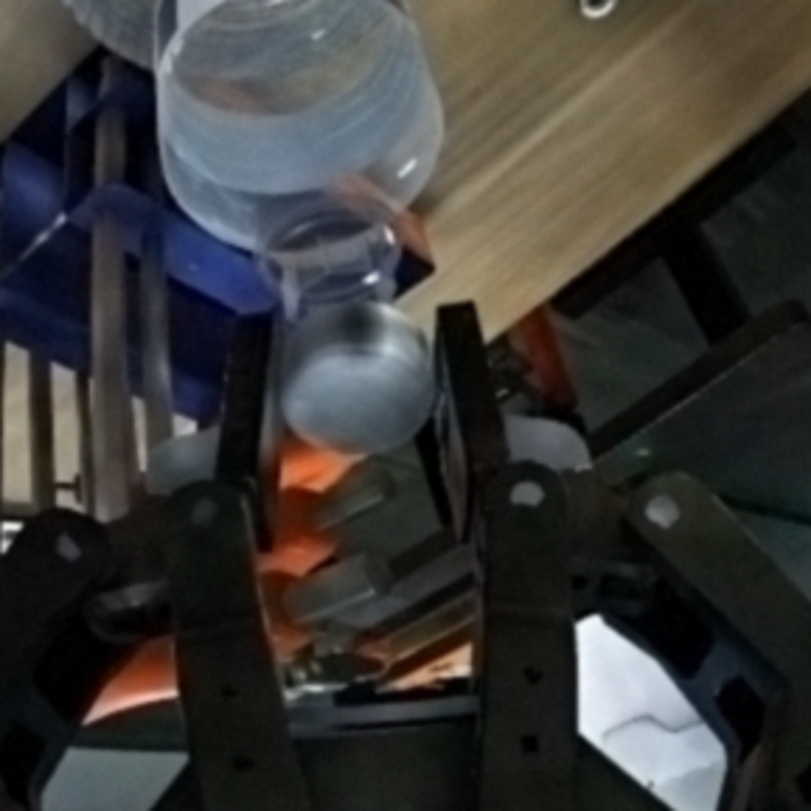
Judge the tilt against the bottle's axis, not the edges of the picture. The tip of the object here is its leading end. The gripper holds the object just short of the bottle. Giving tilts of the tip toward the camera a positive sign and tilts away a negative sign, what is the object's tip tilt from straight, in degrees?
-15.9°

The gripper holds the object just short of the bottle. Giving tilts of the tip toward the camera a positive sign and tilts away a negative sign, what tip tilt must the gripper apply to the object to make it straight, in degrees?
+15.9°

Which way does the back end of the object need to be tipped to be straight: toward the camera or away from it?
The back end needs to be tipped away from the camera.

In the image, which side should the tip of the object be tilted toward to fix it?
Left

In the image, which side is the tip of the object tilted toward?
Right

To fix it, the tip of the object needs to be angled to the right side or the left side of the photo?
It needs to be angled to the left side.

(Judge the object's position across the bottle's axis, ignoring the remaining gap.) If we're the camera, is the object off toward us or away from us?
toward us

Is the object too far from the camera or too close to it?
Too close to the camera, by 3.5 mm.
